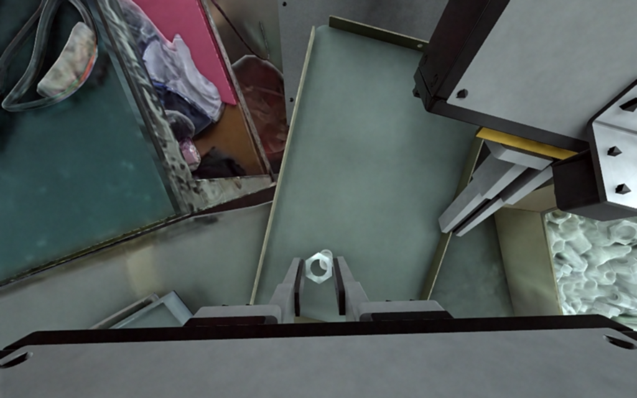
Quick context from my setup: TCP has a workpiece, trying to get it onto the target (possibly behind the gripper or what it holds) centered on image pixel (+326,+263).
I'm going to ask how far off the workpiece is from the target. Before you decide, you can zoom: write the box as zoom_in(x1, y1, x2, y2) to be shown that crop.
zoom_in(270, 200, 370, 300)
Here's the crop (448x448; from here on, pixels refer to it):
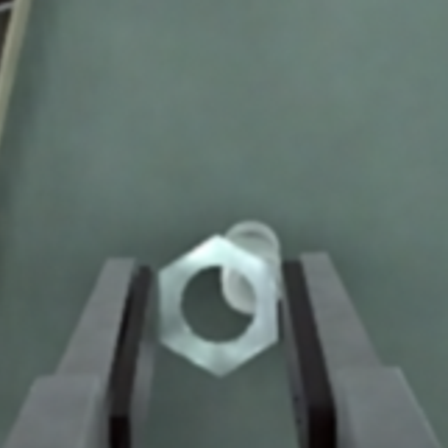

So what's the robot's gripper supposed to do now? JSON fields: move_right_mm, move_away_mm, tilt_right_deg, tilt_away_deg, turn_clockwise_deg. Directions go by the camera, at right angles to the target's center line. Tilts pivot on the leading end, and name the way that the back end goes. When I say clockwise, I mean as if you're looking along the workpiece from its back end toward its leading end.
{"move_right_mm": 5.7, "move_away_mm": 9.8, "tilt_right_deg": 0, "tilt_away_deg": 19, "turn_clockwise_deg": 0}
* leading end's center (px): (218, 303)
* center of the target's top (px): (253, 286)
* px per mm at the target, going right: 5.6
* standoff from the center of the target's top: 28.5 mm
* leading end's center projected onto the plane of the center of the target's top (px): (218, 234)
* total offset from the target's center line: 11.3 mm
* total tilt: 19°
